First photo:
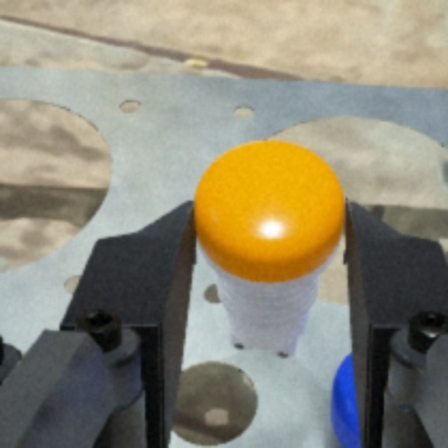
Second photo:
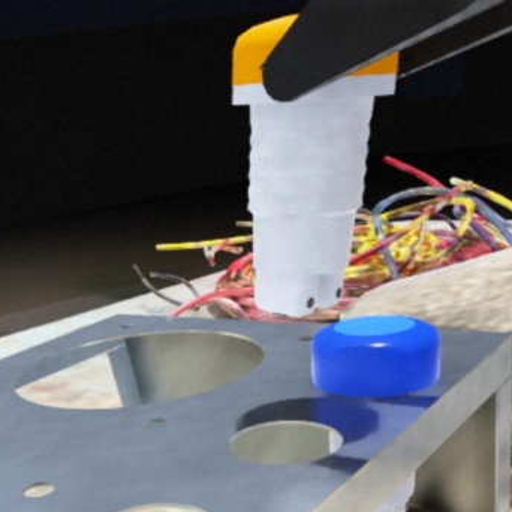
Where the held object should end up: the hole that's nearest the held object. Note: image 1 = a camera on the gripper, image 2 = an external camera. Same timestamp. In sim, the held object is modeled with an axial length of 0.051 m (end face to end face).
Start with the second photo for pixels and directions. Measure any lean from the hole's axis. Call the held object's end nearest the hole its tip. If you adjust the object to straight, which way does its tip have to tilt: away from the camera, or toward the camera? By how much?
Toward the camera, 1.9 degrees
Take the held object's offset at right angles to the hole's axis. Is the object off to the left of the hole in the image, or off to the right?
It's off to the right.
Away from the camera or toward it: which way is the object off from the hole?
away
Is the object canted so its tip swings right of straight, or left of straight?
Left
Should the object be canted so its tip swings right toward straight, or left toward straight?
Right
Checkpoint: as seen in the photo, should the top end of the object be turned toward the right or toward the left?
left
